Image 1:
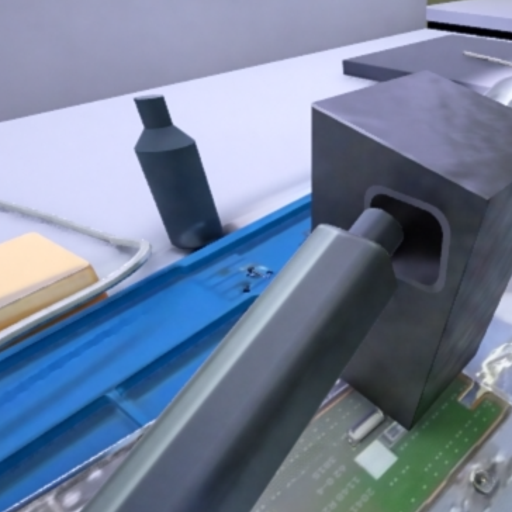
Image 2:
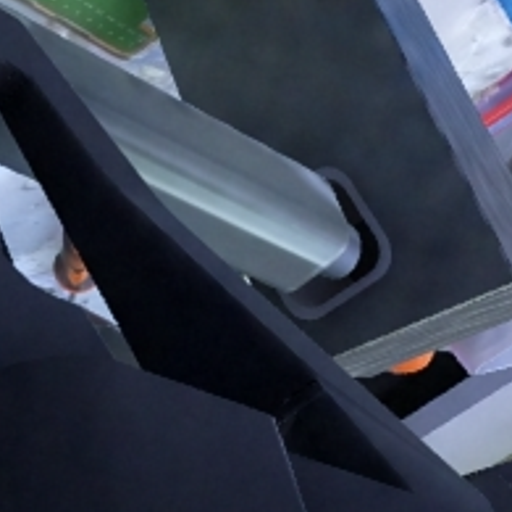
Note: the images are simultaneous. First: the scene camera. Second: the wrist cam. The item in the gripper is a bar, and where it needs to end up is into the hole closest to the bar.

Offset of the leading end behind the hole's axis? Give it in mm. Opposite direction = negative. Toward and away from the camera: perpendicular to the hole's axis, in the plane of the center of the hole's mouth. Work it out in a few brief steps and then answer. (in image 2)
Image 2: leading end at (337, 250), hole at (317, 242)
Image 1: leading end at (384, 225), hole at (404, 241)
Let g be the gap along the axis, d the offset away from image 2's camera, and s the offset downward in image 2
s ≈ 0.7 mm
In image 2 it looks -3.5 mm out along the axis: 0.38 g + 0.92 d = -3.5
In image 1 it looks 1.6 mm out along the axis: 0.73 g - 0.01 d - 0.68 s = 1.6
Solving: g = 2.8 mm, d = -5.0 mm
=> -5.0
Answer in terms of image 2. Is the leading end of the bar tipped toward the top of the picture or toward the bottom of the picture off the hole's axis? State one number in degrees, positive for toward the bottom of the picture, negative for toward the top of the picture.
10
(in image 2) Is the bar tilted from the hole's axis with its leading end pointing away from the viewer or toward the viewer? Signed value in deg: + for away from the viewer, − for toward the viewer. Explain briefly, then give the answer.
If it were straight, the bar would be seen about 22° from end-on
It's seen about 40° from end-on
Its tail end leans 40 - 22 = 18° away from the viewer, so its leading end points toward the viewer
=> -18
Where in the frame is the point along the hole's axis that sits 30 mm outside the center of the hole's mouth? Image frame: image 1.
(297, 314)
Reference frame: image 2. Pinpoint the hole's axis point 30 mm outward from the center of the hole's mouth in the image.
(241, 226)
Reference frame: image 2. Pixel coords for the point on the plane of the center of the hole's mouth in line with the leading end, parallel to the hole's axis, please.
(344, 251)
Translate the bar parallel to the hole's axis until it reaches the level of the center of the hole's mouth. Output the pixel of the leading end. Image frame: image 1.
(392, 220)
